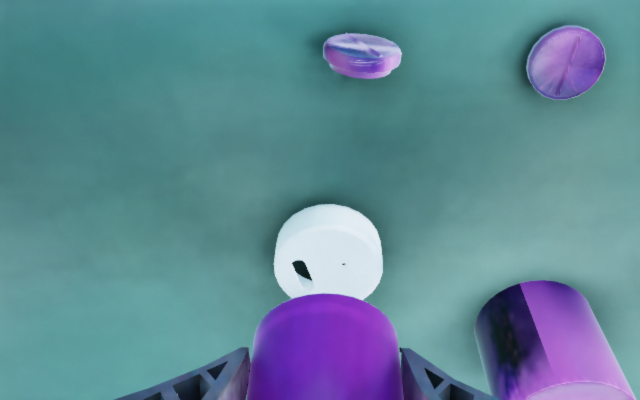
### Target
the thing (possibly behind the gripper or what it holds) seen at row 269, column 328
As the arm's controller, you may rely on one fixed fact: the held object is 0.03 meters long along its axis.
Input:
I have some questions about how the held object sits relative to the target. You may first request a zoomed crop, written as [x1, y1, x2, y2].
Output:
[170, 100, 470, 400]
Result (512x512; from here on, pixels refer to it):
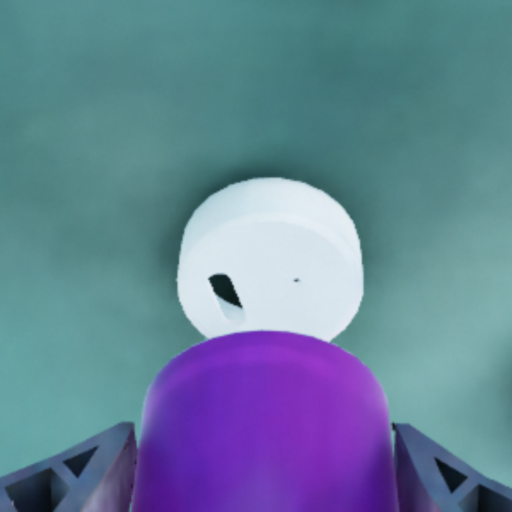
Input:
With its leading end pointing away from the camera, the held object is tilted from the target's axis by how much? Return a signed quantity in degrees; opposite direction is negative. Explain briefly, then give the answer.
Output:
If it were straight, the held object would be seen about 45° from end-on
It's seen about 50° from end-on
Its rear end leans 50 - 45 = 5° away from the camera, so its leading end points toward the camera
=> -5
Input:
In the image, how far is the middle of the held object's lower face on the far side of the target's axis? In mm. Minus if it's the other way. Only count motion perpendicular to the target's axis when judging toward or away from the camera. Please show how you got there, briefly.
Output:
Leading end at (265, 414), target at (270, 289)
Gap along the axis ≈ 17.1 mm
Pushed straight on, it lands at (266, 316)
Its miss has a component of 26.2 px away from the camera
Scale that way ≈ 6.31 px/mm
Offset = 26.2 / 6.31 = 4.2 mm
=> +4.2
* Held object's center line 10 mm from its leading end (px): (265, 489)
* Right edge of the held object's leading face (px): (388, 415)
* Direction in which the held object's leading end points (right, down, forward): [0.01, -0.61, 0.79]
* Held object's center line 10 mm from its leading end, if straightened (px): (264, 483)
